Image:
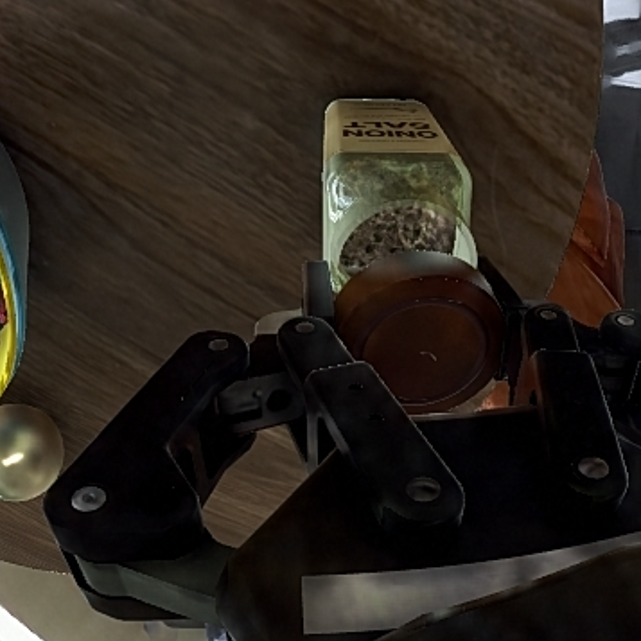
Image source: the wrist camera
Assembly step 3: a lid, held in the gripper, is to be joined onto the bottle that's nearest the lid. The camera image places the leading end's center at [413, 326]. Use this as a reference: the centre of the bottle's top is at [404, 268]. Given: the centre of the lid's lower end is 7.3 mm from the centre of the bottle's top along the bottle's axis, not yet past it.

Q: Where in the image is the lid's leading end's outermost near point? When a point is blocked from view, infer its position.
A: [397, 252]
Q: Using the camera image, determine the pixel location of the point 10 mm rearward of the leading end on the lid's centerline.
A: [420, 349]
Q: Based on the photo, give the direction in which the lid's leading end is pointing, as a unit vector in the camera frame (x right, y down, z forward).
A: [-0.05, -0.44, 0.90]
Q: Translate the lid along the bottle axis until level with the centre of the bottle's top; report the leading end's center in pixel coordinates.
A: [410, 310]
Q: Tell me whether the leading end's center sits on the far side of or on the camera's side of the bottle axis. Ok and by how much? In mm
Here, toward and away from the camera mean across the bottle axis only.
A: 13 mm to the far side
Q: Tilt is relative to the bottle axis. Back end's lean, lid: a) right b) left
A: a
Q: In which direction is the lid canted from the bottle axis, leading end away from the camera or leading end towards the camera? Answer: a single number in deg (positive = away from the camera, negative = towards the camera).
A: -1.4
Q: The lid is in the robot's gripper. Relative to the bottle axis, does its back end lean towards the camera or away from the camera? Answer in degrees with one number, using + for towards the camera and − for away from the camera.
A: -1.4
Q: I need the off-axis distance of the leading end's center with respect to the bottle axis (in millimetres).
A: 13
